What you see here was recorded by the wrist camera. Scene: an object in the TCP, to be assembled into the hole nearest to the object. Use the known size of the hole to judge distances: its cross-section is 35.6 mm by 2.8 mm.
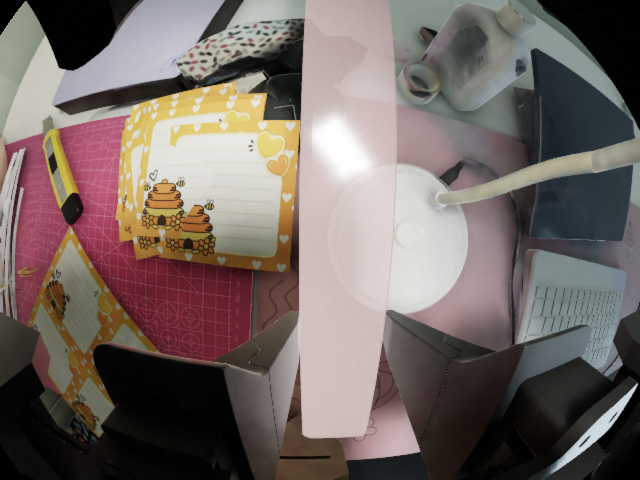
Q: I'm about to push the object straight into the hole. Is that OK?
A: Not yet. Swing the object's back end 12 degrees away from the camera, pivoting on its leading end. Roll it 2 degrees counterclockwise, as seen from its back end. Shift the object 18.7 mm left and 6.8 mm away from the camera. Then push it straight in.
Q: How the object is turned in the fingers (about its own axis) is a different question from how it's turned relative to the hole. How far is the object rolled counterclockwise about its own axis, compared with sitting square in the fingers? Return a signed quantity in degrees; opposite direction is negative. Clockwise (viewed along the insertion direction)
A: 0
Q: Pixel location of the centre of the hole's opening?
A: [301, 457]
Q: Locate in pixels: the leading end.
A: [334, 436]
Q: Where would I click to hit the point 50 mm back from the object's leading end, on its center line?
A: [339, 372]
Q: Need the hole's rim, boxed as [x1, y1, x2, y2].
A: [273, 455, 330, 459]
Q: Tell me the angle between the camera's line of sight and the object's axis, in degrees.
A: 36 degrees
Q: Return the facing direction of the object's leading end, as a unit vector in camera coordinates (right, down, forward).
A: [-0.02, 0.98, 0.19]
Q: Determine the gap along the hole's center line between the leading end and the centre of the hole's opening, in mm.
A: 26.4 mm
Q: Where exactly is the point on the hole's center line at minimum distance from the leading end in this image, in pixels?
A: [300, 428]
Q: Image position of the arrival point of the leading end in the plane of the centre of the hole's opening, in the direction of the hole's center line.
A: [332, 465]
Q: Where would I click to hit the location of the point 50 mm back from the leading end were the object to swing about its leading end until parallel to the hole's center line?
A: [337, 361]
